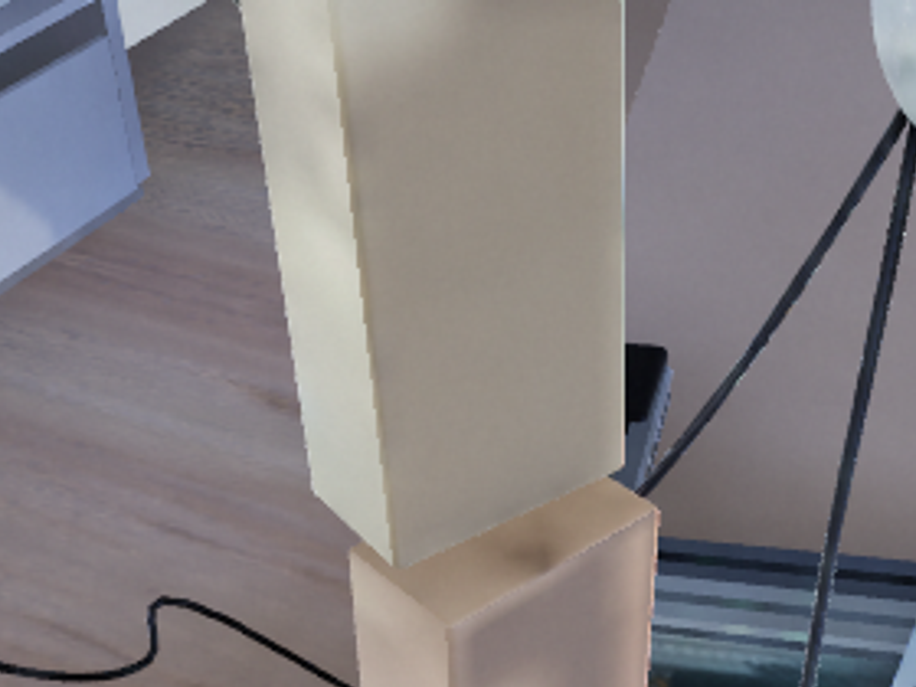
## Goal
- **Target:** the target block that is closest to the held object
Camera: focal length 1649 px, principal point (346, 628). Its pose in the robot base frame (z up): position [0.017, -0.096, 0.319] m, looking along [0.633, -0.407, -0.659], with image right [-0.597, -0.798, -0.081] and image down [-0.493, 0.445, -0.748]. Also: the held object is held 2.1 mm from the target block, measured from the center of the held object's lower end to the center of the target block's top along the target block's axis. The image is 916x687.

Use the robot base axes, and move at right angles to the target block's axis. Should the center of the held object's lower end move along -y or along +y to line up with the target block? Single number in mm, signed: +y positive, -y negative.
0.2
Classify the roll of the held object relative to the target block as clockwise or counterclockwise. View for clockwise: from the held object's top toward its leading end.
Clockwise
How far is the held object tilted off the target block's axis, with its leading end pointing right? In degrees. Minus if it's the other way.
1.0
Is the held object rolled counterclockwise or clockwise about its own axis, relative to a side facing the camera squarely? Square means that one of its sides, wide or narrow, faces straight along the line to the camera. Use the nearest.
Counterclockwise
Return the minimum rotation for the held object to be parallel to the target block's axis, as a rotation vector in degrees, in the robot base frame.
[0, -1, 0]
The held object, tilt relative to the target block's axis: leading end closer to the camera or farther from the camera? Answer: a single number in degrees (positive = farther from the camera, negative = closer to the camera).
-0.5
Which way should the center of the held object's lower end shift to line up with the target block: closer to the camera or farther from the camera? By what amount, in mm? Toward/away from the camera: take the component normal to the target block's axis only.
Closer, 4.2 mm
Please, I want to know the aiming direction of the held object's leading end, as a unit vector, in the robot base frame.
[-0.02, -0.01, -1.00]
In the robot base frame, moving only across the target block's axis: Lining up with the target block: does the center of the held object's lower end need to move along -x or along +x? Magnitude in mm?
-x, 5.2 mm
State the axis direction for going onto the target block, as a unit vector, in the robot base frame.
[0.00, 0.00, -1.00]
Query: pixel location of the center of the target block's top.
(504, 526)
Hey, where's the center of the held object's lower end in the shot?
(468, 482)
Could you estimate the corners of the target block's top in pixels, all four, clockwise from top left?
(343, 546), (551, 436), (664, 506), (450, 629)
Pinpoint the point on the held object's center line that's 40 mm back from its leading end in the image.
(442, 56)
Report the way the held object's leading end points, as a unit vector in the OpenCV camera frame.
[0.10, 0.75, 0.65]
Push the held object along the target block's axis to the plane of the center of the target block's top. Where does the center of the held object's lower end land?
(468, 500)
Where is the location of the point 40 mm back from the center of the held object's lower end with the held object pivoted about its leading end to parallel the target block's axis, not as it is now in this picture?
(450, 58)
